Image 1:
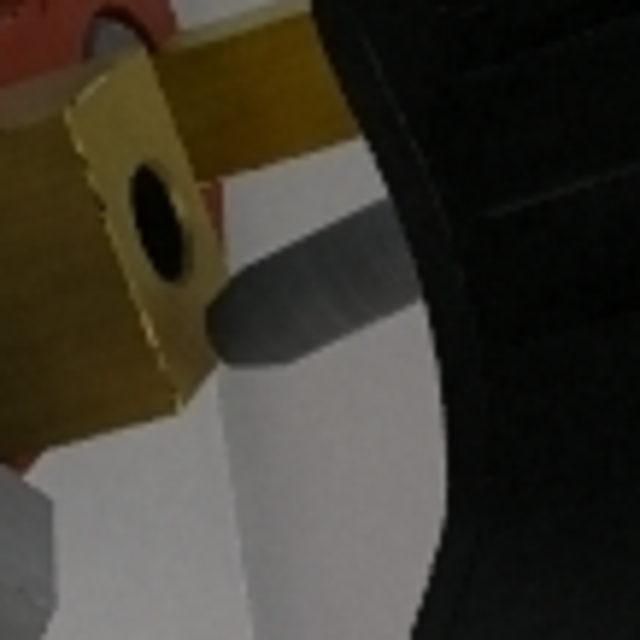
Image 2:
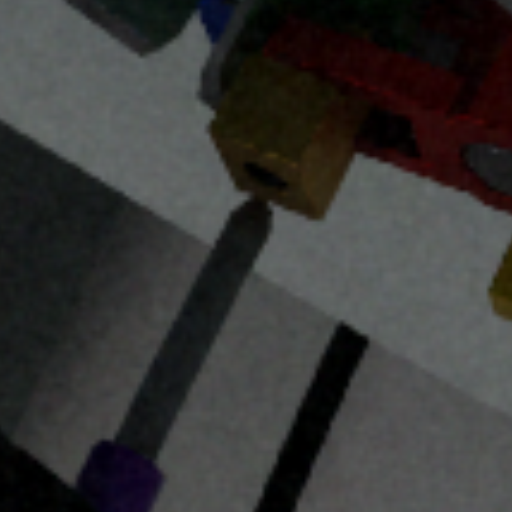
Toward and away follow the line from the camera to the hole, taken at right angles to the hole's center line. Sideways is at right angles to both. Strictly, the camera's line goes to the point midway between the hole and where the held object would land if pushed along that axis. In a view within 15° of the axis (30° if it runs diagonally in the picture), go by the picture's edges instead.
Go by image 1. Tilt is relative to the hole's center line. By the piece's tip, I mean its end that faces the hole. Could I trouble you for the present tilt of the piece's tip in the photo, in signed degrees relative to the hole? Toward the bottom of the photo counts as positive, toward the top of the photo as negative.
+9°
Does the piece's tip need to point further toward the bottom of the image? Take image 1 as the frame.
No
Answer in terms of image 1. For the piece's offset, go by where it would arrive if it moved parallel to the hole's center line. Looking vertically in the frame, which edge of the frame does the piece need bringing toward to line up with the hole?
The top edge
